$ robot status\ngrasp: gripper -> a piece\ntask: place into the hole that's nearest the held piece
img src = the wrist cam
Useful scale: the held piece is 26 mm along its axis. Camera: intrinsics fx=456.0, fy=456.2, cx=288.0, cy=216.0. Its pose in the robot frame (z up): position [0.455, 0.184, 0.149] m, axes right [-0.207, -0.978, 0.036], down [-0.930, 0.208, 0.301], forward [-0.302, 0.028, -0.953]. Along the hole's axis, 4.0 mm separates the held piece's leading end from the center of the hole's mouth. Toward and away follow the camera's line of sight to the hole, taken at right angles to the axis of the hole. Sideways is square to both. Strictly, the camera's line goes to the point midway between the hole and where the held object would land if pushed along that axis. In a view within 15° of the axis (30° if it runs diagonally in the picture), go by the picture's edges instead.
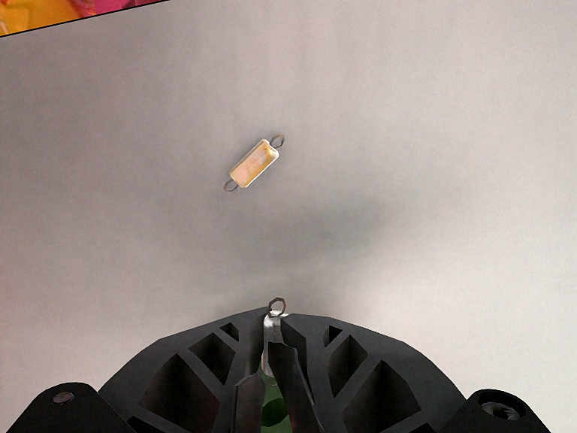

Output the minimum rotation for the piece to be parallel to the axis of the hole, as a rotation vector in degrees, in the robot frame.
[0, -1, 25]
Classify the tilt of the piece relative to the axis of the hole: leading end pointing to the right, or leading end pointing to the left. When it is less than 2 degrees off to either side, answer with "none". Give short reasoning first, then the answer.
Leading end at (276, 387)
20 mm back along its center line: (276, 320)
If it were straight, that would be at (242, 327)
The difference has a component of 32.7 px to the right
At about 4.0 px/mm, that's 32.7 / 4.0 = 8.2 mm
Its rear end leans asin(8.2 / 20) = 24° that way, so its leading end points to the left
=> Left
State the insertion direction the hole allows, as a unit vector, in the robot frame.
[-0.98, -0.21, 0.00]
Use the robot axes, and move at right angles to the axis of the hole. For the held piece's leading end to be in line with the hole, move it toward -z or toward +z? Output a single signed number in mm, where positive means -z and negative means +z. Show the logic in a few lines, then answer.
Move to the right ≈ -3.5 mm, along [0.20, -0.93, -0.32]
Move further from the camera ≈ -2.7 mm, along [-0.07, 0.31, -0.95]
z: -3.5 × -0.32 + -2.7 × -0.95 = 3.7 mm
=> -3.7
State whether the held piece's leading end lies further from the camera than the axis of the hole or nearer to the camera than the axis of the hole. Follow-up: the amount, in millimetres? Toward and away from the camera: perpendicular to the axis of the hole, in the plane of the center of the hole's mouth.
Further, 2.7 mm
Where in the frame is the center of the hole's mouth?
(274, 411)
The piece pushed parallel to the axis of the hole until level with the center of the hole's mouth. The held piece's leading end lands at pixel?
(282, 398)
